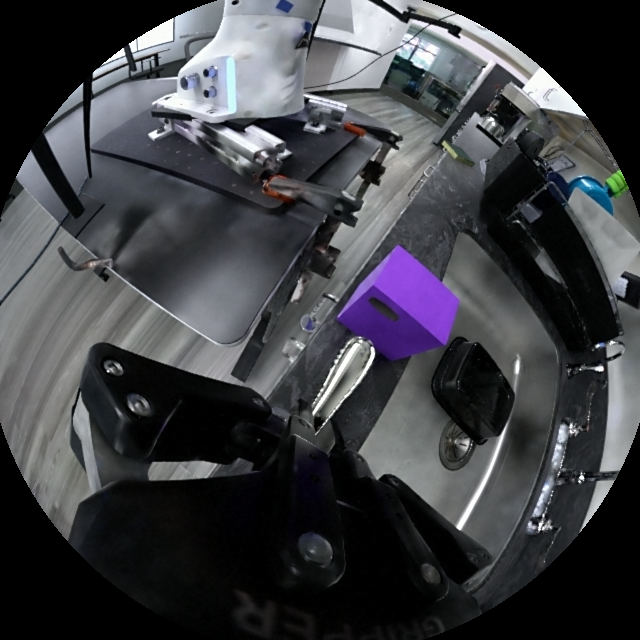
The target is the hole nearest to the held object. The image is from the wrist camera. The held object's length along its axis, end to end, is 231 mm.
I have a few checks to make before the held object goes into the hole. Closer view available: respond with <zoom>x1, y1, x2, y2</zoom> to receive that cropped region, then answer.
<zoom>300, 250, 480, 430</zoom>
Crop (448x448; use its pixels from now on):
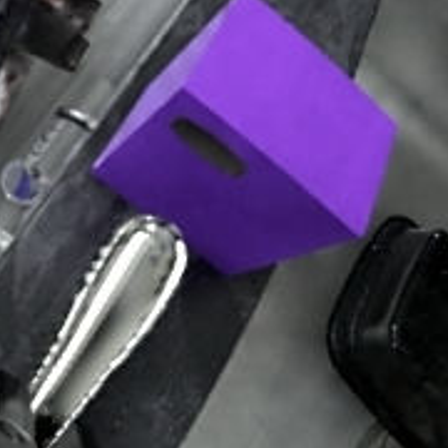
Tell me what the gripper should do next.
Swing the held object's back end 4° toward the viewer, pivoting on its leading end. Then guide it straight in.
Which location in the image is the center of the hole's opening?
[208, 147]
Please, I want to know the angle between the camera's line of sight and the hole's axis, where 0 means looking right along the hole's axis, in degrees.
56°
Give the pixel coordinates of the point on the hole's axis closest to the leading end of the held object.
[165, 223]
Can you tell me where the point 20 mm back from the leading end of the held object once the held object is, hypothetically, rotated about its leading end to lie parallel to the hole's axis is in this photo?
[125, 292]
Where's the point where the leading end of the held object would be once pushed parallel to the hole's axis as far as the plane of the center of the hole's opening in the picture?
[210, 147]
